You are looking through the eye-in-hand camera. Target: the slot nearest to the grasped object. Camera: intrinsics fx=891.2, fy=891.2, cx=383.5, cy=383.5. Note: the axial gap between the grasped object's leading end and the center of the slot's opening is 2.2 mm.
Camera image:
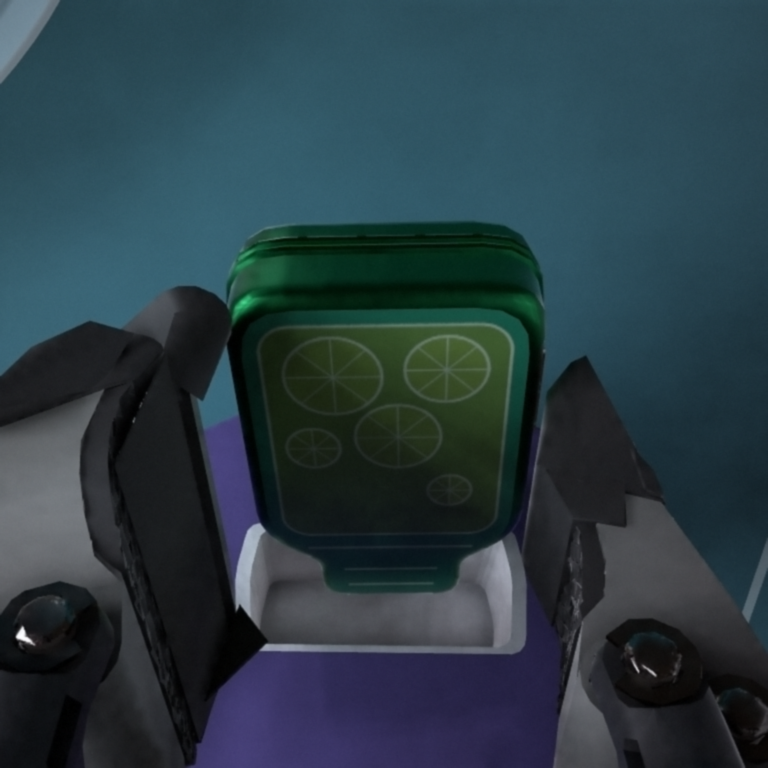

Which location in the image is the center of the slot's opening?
(381, 585)
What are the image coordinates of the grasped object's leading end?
(391, 559)
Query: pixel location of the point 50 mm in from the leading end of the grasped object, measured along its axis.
(385, 338)
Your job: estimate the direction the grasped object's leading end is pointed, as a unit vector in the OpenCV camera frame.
[0.02, 0.74, 0.67]
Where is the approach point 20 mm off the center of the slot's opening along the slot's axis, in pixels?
(386, 535)
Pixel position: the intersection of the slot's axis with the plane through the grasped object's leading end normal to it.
(382, 581)
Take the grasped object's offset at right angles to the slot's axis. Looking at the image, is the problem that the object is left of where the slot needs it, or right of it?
It's right of it.
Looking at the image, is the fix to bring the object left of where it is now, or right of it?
The fix is to bring it left.
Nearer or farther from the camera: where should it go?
nearer
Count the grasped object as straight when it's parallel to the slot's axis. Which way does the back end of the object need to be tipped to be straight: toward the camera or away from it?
The back end needs to be tipped toward the camera.
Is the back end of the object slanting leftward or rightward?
It slants leftward.
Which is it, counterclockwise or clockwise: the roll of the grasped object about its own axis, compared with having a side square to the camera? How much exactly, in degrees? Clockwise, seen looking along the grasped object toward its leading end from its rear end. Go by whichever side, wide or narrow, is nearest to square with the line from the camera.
Clockwise, 1°
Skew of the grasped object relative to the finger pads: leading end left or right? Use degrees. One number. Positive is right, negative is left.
0
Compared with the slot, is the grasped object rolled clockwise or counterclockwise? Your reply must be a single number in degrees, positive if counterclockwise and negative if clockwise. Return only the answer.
0
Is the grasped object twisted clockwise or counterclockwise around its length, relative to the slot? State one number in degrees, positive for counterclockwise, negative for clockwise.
0
